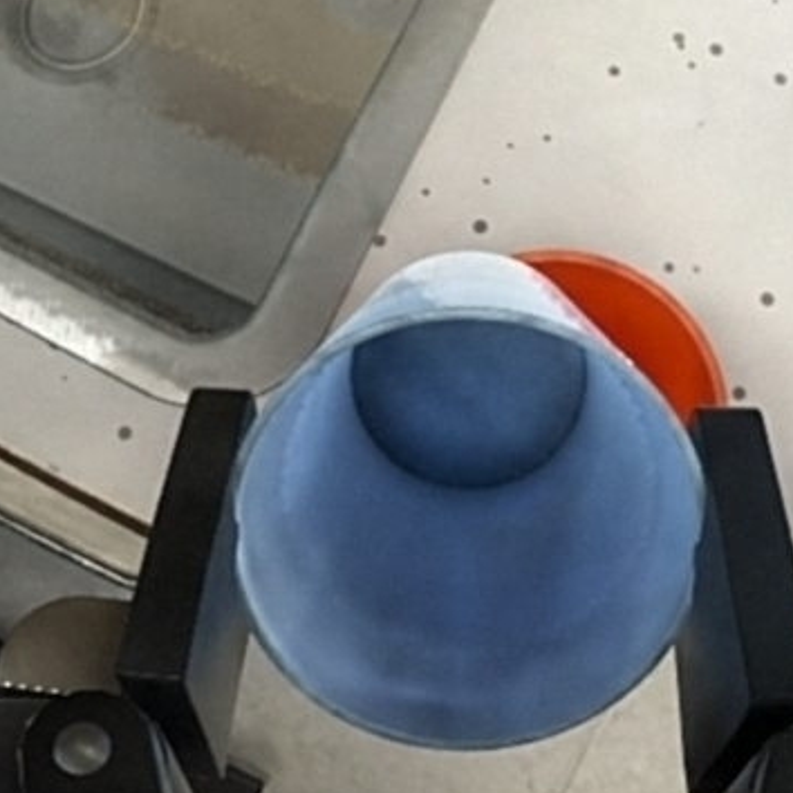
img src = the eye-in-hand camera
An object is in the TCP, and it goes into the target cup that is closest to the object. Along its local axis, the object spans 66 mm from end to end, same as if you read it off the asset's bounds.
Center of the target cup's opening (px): (556, 419)
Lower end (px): (468, 373)
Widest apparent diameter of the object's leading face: 247 px
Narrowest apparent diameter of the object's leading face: 238 px
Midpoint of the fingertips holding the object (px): (467, 447)
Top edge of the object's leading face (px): (468, 250)
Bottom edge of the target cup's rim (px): (558, 584)
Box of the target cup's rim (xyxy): [392, 261, 717, 582]
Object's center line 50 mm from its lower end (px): (467, 490)
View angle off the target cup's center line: 9 degrees
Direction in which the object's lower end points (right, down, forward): [0.01, -0.14, 0.99]
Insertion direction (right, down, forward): [0.01, 0.29, 0.96]
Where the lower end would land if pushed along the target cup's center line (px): (468, 388)
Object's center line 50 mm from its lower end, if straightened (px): (468, 295)

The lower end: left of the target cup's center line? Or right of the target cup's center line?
Left

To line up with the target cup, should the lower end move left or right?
Right

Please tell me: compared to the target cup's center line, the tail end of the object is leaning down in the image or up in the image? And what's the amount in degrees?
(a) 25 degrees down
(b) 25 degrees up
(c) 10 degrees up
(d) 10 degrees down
a

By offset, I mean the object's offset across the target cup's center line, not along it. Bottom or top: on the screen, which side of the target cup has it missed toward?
top

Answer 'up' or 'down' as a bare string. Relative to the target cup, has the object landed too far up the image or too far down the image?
up
